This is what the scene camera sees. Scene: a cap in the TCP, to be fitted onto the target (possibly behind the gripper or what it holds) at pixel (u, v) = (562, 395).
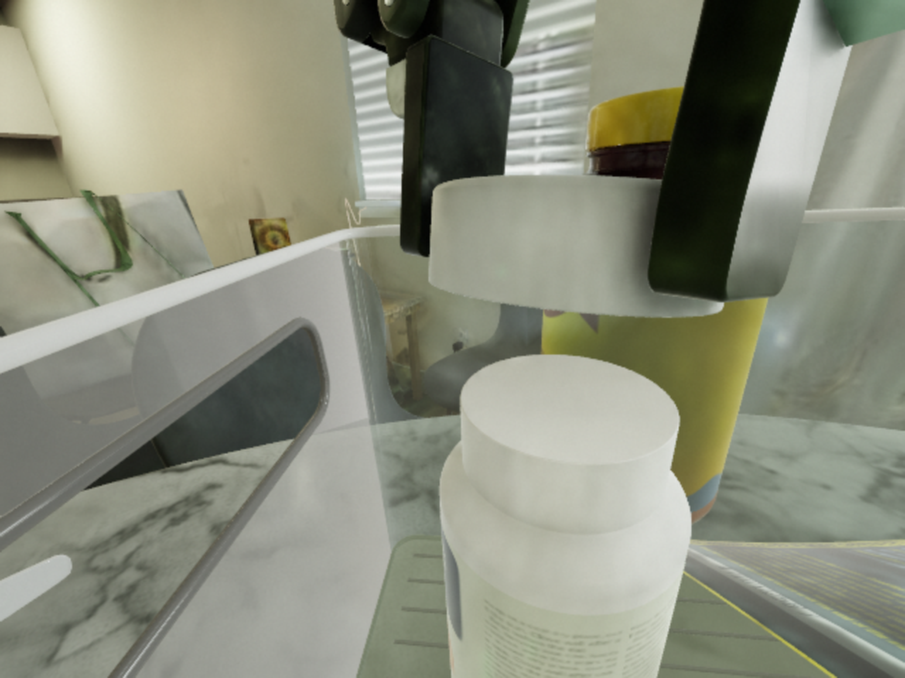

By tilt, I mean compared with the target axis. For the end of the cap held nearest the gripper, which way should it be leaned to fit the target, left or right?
left
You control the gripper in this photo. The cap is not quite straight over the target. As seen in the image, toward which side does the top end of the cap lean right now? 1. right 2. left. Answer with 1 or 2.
1
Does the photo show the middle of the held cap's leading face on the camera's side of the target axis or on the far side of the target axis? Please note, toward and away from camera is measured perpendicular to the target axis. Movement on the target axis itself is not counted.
camera's side
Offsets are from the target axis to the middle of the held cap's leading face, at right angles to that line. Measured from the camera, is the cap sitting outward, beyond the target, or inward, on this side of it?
Inward
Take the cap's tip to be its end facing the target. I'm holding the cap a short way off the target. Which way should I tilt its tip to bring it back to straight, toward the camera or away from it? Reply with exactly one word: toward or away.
away
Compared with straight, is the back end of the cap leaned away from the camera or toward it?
Away from the camera
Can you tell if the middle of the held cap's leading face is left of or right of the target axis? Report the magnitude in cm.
left, 0.12 cm
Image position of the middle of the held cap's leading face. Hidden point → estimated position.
[562, 289]
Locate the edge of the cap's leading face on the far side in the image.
[563, 277]
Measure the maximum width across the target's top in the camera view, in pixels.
220 px
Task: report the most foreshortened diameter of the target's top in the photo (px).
106 px
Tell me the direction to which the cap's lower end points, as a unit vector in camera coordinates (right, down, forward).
[-0.06, 0.96, 0.26]
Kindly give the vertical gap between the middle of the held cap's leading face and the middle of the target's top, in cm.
2.22 cm
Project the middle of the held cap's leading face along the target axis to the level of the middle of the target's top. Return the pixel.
[555, 399]
